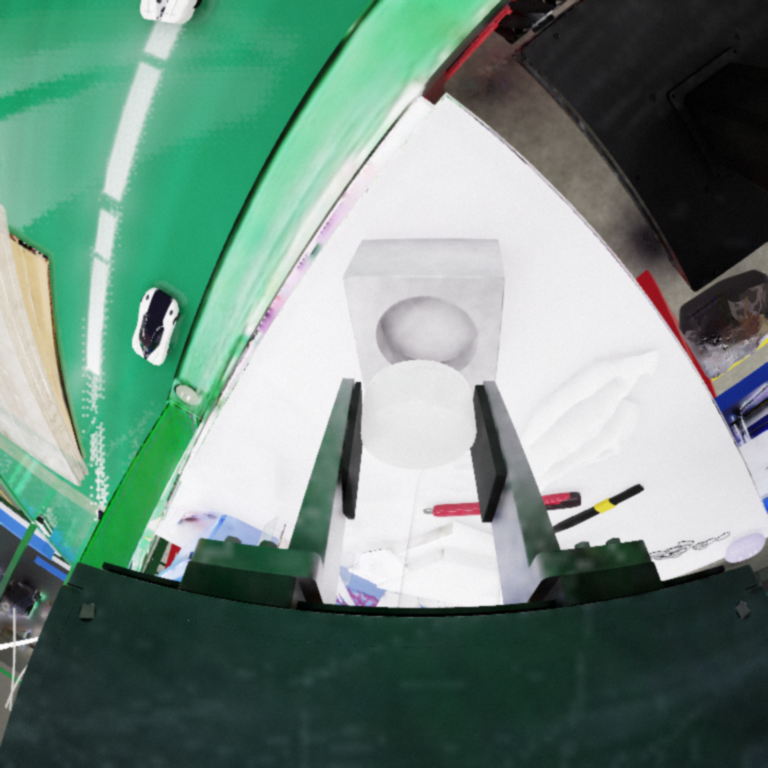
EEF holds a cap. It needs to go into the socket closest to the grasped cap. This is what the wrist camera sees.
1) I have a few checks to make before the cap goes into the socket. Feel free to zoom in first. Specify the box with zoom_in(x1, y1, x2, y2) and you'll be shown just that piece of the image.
zoom_in(320, 220, 580, 480)
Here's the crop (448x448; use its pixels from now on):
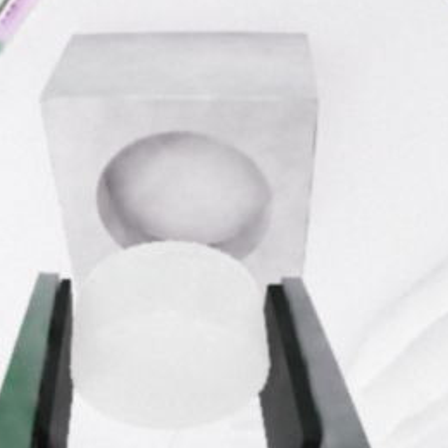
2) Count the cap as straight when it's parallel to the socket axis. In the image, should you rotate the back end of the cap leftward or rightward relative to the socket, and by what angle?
Leftward, 8°
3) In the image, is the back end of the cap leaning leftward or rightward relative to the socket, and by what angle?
Rightward, 8°
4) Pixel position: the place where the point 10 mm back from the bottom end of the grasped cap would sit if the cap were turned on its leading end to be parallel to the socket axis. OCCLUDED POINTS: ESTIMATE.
(162, 344)
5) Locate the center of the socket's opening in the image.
(184, 207)
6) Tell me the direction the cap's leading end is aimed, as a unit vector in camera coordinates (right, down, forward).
[0.03, -0.72, 0.69]
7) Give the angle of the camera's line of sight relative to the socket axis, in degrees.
38
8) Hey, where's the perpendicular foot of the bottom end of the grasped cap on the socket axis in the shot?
(170, 300)
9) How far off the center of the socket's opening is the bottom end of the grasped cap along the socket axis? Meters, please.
0.0311 m
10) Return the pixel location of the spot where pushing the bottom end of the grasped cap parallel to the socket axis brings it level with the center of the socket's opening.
(182, 215)
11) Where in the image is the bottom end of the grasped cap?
(168, 307)
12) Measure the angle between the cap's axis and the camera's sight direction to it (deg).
48
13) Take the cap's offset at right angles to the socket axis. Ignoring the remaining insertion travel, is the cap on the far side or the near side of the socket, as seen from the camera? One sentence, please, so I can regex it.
It is on the far side.
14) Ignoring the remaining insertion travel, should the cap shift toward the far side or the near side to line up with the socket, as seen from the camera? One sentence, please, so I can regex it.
It should shift toward the near side.
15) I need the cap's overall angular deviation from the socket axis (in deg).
8
